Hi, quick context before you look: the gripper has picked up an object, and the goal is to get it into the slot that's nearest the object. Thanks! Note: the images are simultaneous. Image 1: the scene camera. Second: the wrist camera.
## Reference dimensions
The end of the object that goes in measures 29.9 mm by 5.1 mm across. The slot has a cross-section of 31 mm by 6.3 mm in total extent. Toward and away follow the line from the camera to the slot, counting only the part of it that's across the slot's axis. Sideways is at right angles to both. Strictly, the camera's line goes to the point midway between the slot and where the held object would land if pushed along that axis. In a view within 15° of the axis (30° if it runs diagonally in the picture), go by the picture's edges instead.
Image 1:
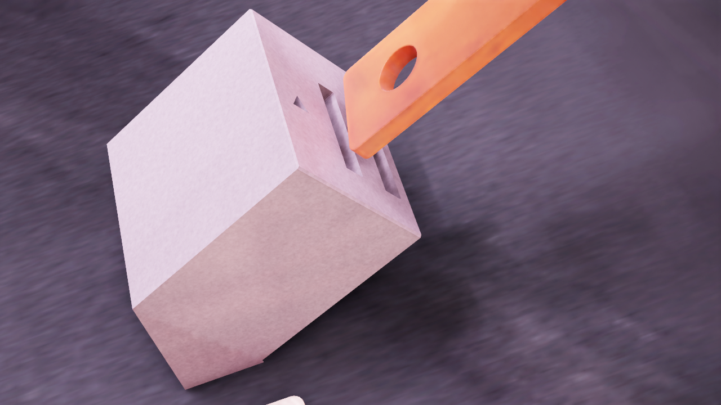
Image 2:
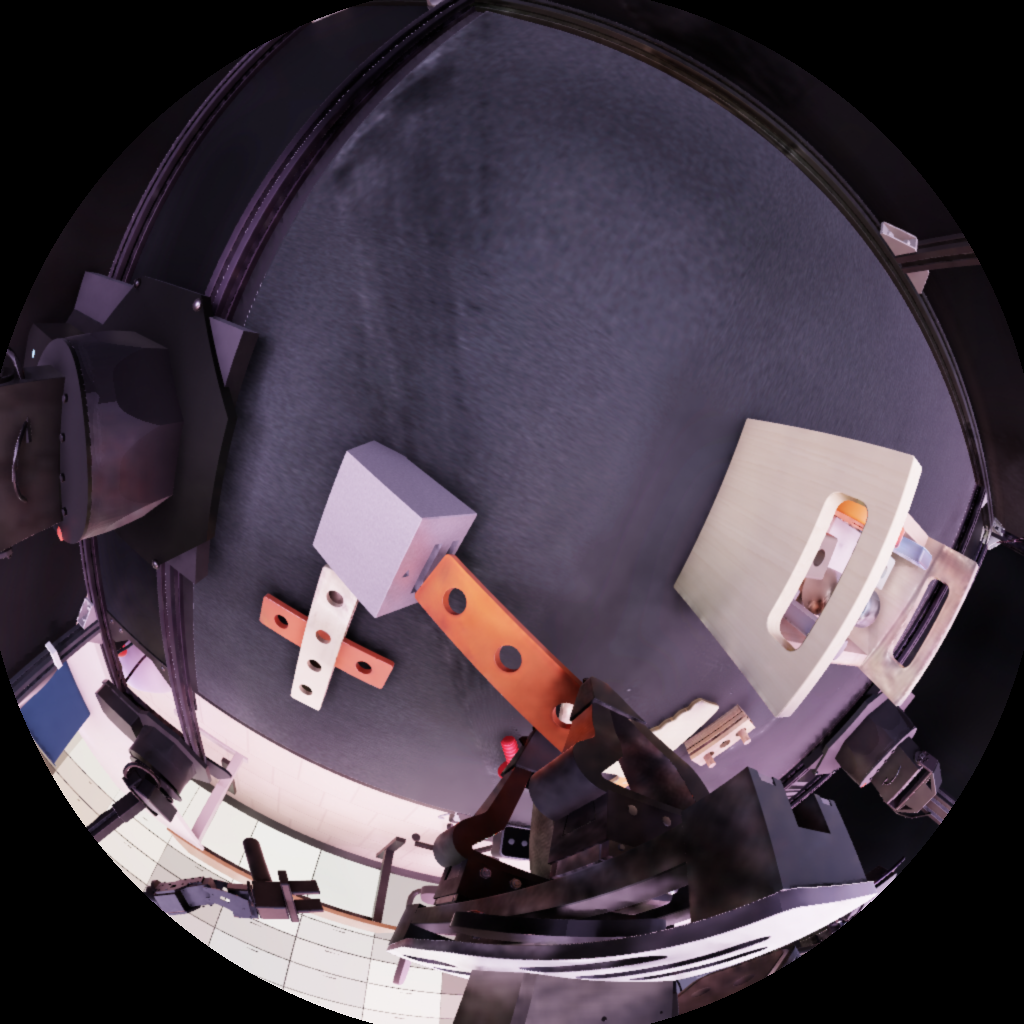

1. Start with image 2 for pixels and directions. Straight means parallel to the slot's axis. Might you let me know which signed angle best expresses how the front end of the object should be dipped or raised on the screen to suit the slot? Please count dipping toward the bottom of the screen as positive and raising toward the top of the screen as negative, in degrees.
+6.0°
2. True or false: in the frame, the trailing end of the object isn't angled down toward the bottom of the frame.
False
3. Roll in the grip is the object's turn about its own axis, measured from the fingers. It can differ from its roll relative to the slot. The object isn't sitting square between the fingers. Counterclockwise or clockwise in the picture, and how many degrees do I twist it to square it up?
Counterclockwise, 9.5°
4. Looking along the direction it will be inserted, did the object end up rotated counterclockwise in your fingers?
No
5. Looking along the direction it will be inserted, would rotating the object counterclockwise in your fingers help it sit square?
Yes
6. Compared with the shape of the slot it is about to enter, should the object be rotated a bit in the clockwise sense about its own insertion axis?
No
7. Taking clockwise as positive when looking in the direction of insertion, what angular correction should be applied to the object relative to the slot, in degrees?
-9.0°
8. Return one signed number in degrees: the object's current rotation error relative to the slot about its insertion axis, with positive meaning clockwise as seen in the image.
9.0
